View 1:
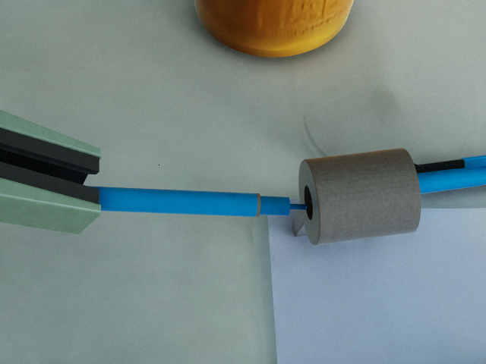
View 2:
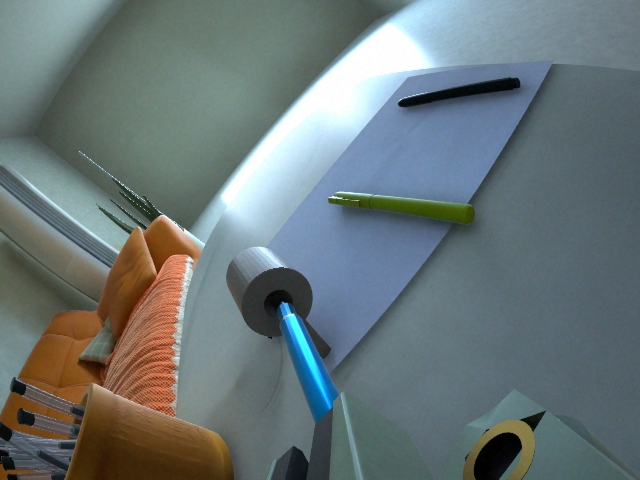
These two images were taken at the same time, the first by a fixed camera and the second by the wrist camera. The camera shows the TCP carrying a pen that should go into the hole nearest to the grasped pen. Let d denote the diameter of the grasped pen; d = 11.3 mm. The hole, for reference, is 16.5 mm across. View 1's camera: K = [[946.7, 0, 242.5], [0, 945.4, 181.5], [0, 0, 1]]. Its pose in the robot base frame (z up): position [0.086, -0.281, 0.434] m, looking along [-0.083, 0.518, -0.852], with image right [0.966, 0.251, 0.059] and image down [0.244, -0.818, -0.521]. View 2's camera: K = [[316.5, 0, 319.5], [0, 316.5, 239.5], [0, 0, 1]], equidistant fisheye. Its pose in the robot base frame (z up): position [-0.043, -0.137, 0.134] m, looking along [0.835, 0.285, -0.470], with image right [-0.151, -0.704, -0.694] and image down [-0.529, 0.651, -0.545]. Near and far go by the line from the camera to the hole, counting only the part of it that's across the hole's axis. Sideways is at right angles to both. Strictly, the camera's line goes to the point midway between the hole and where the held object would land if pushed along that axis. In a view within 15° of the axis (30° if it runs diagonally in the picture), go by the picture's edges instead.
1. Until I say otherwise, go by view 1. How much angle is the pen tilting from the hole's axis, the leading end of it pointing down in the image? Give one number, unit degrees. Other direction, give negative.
9
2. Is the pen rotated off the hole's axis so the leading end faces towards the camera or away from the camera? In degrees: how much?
Away, 1 degree
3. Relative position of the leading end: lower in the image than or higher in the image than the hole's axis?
Lower
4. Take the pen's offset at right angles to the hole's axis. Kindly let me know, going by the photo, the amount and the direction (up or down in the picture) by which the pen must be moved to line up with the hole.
Up, 2 mm
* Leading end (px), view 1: [307, 207]
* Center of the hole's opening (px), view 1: [308, 202]
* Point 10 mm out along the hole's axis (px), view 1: [287, 205]
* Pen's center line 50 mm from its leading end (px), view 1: [201, 202]
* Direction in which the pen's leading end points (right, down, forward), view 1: [0.99, 0.04, 0.16]
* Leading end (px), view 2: [282, 302]
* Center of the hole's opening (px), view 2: [278, 304]
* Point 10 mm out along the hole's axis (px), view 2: [284, 311]
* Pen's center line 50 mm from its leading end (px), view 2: [304, 356]
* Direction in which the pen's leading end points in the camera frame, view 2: [-0.28, -0.26, 0.92]
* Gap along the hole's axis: 1 mm
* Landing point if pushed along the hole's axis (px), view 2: [281, 302]
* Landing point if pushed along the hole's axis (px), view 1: [308, 207]
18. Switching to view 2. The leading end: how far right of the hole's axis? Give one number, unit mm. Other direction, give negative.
2
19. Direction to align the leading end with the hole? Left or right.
Left
